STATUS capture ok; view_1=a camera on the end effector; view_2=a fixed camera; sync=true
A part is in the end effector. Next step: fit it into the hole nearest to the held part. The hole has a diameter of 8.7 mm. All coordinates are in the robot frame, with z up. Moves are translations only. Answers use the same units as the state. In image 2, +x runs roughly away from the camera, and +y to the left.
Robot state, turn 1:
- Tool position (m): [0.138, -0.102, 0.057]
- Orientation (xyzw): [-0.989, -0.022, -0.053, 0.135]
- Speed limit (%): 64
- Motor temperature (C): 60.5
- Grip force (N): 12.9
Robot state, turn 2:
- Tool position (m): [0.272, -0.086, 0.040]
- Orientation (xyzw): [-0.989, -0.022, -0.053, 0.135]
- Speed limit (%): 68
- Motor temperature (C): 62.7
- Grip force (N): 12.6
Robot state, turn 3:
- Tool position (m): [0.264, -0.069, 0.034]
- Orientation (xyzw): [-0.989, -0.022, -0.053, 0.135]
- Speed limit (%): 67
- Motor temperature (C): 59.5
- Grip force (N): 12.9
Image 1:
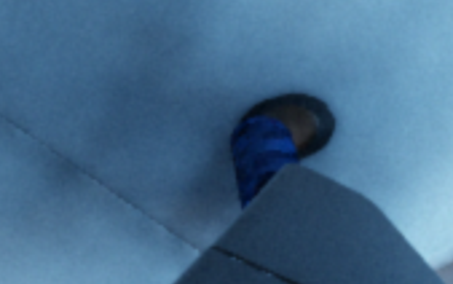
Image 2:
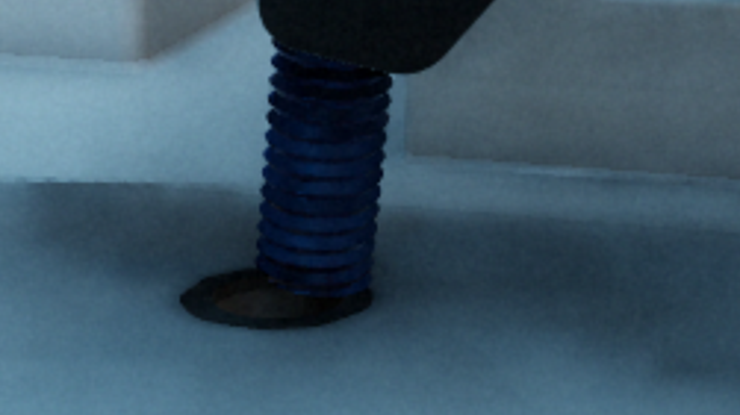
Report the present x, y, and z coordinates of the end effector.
[0.264, -0.069, 0.034]

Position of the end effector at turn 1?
[0.138, -0.102, 0.057]

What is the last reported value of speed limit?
67%
